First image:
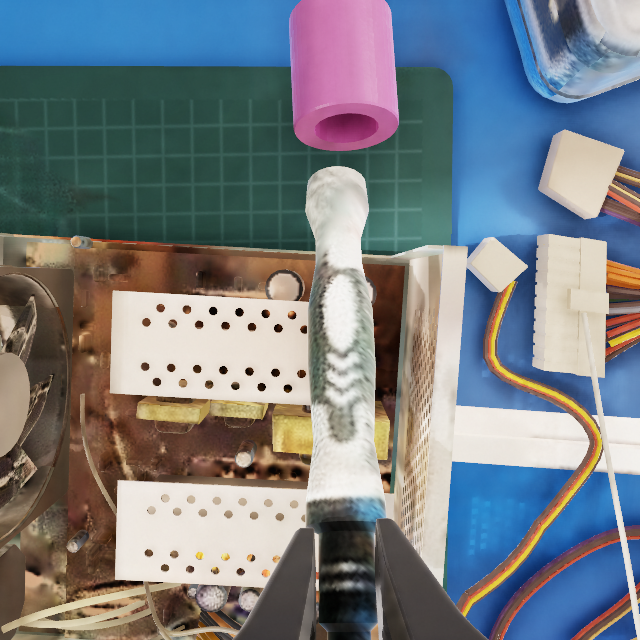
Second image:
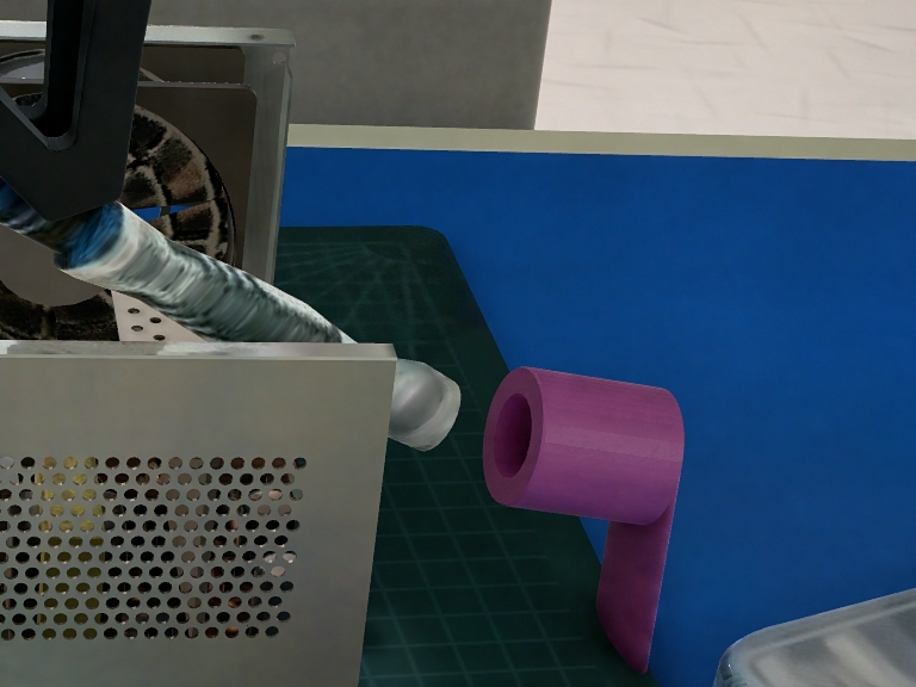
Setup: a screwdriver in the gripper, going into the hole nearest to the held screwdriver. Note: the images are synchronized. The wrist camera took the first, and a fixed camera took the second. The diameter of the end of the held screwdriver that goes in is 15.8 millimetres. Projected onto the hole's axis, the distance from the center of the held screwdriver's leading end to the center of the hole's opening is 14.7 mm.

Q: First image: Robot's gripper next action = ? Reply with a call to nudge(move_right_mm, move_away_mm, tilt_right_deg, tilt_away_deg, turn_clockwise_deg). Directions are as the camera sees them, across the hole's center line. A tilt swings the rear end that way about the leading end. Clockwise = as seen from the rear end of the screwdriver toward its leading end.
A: nudge(3.4, 0.0, 1, 18, 0)
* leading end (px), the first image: [336, 183]
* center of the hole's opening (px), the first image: [346, 129]
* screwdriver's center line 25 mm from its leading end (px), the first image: [338, 267]
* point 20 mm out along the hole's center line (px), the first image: [350, 202]
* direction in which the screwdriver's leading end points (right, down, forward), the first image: [-0.01, -0.90, 0.44]
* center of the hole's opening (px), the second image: [512, 435]
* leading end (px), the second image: [438, 417]
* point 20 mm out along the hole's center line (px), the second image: [418, 422]
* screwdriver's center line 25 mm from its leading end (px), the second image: [336, 364]
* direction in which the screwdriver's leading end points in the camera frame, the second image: [0.78, 0.41, 0.48]
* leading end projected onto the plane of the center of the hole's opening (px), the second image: [507, 427]
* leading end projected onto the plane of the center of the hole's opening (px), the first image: [333, 129]
